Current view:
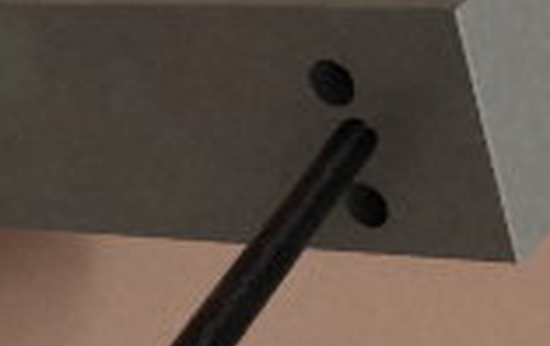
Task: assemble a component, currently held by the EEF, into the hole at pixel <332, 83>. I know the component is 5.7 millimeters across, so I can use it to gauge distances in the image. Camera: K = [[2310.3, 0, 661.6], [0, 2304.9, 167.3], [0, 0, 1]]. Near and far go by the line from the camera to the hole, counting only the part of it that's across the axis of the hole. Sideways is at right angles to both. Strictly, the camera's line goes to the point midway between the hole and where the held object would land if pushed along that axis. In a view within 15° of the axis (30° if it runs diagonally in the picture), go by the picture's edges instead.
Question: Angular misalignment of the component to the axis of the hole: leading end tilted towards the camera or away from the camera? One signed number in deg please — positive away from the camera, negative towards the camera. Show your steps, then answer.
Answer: Leading end at (356, 138)
50 mm back along its center line: (227, 313)
If it were straight, that would be at (125, 345)
The difference has a component of 81.4 px towards the camera
At about 5.82 px/mm, that's 81.4 / 5.82 = 14.0 mm
Its rear end leans asin(14.0 / 50) = 16° that way, so its leading end points away from the camera
So: 16
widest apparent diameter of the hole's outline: 54 px
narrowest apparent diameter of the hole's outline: 38 px
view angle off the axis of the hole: 44°
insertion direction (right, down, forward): [0.42, -0.48, 0.77]
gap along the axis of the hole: 4.9 mm
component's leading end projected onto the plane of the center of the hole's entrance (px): (375, 121)
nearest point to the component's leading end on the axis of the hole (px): (312, 100)
